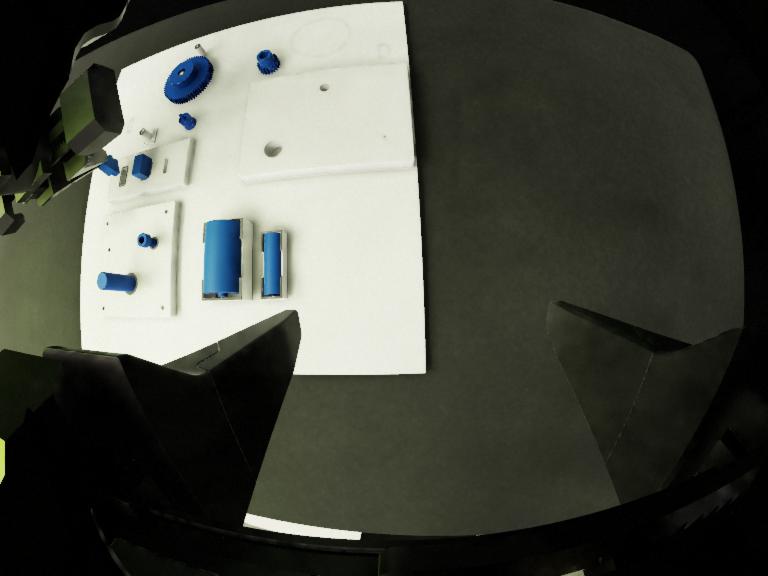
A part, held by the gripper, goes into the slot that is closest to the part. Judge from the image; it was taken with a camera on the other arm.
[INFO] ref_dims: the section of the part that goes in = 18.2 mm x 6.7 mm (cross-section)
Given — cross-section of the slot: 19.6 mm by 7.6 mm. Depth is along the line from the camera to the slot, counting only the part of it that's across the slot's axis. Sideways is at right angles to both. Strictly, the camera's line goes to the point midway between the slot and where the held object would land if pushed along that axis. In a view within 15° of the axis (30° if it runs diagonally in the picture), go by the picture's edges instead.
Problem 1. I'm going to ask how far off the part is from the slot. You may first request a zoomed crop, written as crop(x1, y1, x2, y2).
crop(60, 110, 160, 210)
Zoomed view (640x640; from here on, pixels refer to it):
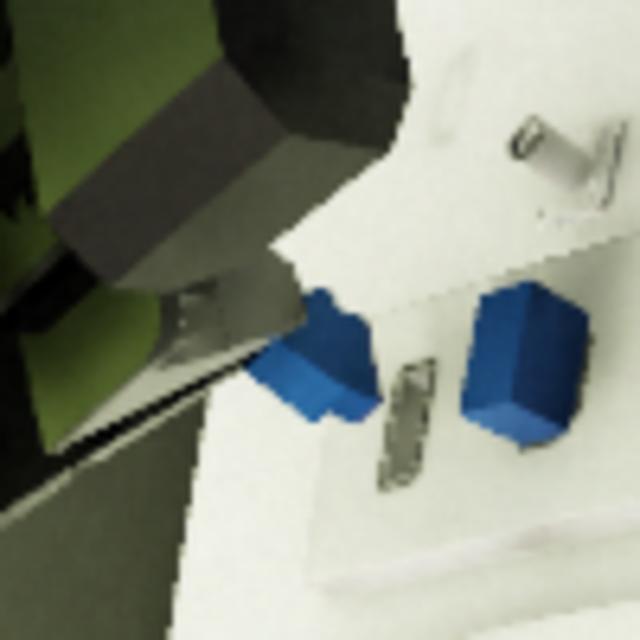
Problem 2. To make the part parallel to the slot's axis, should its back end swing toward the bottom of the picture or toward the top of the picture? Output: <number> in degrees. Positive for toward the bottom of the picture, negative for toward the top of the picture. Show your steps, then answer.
Leading end at (363, 371)
20 mm back along its center line: (281, 340)
If it were straight, that would be at (283, 332)
The difference has a component of 9.1 px toward the bottom of the picture
At about 6.35 px/mm, that's 9.1 / 6.35 = 1.4 mm
Its back end leans asin(1.4 / 20) = 4° that way, so its leading end points toward the top of the picture
Answer: -4
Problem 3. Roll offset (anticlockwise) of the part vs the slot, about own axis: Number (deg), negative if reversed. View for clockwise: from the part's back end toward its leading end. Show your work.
Across its leading end, its midline runs from (351, 383) to (375, 360)
Matched to the slot, that would run from (350, 375) to (376, 367)
So it's rolled about 24° anticlockwise
Answer: 24
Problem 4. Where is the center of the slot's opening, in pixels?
(406, 424)
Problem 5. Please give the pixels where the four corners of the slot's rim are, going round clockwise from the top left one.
(401, 376), (430, 367), (412, 474), (383, 482)
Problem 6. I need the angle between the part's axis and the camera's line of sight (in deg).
52°
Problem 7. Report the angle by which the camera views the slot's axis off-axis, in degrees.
52°
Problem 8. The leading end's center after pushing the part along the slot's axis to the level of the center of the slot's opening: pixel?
(417, 398)
